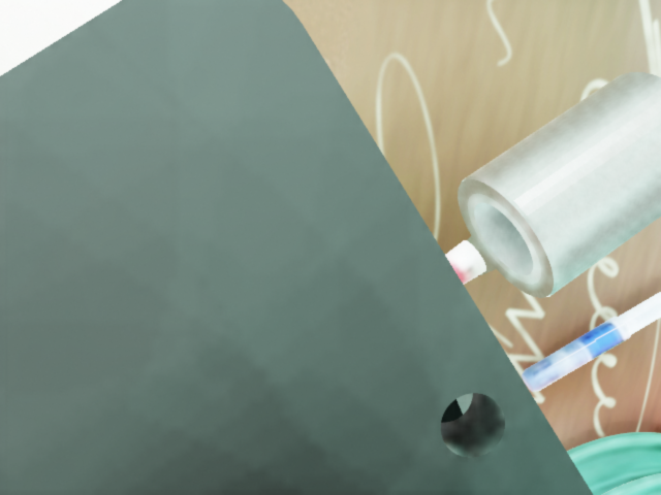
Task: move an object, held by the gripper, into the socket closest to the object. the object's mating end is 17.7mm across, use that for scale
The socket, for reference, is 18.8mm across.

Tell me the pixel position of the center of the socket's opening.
(502, 239)

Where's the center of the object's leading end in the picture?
(474, 255)

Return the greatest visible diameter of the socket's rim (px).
88 px

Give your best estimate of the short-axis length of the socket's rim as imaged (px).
33 px

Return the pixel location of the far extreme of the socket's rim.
(489, 248)

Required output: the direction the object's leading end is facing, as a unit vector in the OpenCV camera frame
[0.83, -0.55, 0.11]

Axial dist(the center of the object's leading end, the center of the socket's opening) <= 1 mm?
no

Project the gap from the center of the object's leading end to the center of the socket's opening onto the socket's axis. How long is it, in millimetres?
5.9 mm

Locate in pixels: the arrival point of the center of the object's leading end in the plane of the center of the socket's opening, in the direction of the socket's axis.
(495, 241)

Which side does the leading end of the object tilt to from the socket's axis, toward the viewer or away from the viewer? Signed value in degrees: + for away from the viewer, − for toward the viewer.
-3

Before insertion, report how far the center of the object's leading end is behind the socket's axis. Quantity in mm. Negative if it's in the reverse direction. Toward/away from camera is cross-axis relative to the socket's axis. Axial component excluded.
4.3

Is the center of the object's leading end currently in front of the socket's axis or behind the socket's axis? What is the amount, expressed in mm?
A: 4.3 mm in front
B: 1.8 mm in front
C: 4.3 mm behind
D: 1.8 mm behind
C
